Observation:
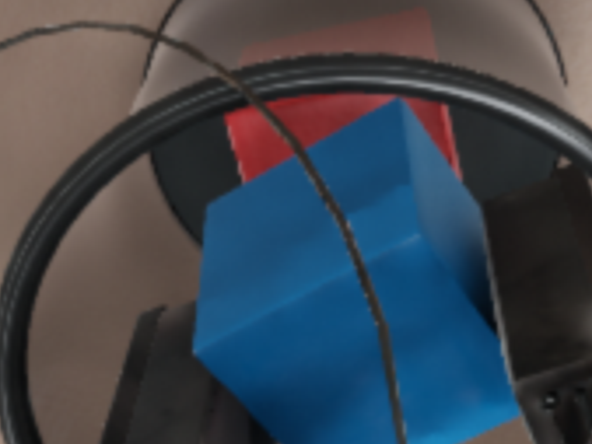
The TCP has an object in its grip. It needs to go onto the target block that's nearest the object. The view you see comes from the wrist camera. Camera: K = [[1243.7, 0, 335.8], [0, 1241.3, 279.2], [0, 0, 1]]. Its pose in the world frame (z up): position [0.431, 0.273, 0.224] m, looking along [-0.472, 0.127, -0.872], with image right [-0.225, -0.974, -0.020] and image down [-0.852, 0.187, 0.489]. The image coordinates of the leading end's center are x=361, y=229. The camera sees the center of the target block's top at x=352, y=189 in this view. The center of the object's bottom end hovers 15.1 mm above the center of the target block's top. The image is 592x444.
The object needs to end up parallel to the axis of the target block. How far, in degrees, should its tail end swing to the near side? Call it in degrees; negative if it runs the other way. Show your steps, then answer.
If it were straight, the object would be seen about 27° from end-on
It's seen about 35° from end-on
Its tail end leans 35 - 27 = 8° to the far side, so its leading end points to the near side
Answer: 8

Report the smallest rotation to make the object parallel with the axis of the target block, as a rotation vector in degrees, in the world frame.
[-1, 9, 0]

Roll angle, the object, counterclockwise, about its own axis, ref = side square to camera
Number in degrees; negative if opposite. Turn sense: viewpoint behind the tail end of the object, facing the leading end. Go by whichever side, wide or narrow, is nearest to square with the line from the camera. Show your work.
Across its leading end, its midline runs from x=268, y=279 to x=460, y=176
Square to the camera, that would run from x=248, y=238 to x=474, y=219
So it's rolled about 28° counterclockwise
Answer: 28

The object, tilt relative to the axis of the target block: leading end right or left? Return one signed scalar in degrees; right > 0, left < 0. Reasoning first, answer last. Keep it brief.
Leading end at x=361, y=229
30 mm back along its center line: x=371, y=356
If it were straight, that would be at x=360, y=330
The difference has a component of 11.5 px right
At about 7.46 px/mm, that's 11.5 / 7.46 = 1.5 mm
Its tail end leans asin(1.5 / 30) = 3° that way, so its leading end points left
Answer: -3

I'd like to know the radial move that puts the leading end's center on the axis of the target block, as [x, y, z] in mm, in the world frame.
[-0.1, 1.6, 0.0]

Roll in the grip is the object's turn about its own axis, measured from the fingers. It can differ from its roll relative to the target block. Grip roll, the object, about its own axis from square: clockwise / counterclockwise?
Counterclockwise

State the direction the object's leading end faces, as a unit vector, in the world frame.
[0.15, 0.02, -0.99]

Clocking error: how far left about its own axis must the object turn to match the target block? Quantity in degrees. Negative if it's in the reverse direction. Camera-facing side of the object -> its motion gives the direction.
-20

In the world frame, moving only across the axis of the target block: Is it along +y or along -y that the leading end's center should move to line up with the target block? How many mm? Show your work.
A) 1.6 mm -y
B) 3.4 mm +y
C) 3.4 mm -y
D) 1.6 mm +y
Move right ≈ -1.6 mm, along [-0.23, -0.97, 0.00]
Move to the far side ≈ 0.4 mm, along [-0.97, 0.23, 0.00]
y: -1.6 × -0.97 + 0.4 × 0.23 = 1.6 mm
Answer: D

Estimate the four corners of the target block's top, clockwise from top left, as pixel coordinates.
x=221, y=114, x=436, y=69, x=475, y=260, x=275, y=298

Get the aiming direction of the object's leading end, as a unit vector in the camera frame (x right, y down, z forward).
[-0.03, -0.61, 0.79]

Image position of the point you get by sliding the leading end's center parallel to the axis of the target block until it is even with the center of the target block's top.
x=361, y=187
